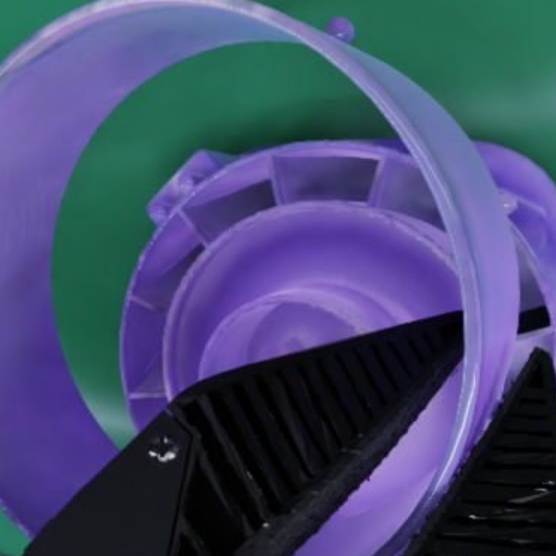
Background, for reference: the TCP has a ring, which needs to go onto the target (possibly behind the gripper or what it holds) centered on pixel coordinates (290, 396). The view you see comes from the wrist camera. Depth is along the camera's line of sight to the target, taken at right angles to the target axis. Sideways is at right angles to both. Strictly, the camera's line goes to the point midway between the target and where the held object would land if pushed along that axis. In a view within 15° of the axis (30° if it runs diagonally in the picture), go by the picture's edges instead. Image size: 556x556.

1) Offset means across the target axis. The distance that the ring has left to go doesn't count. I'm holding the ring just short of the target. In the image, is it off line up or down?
up
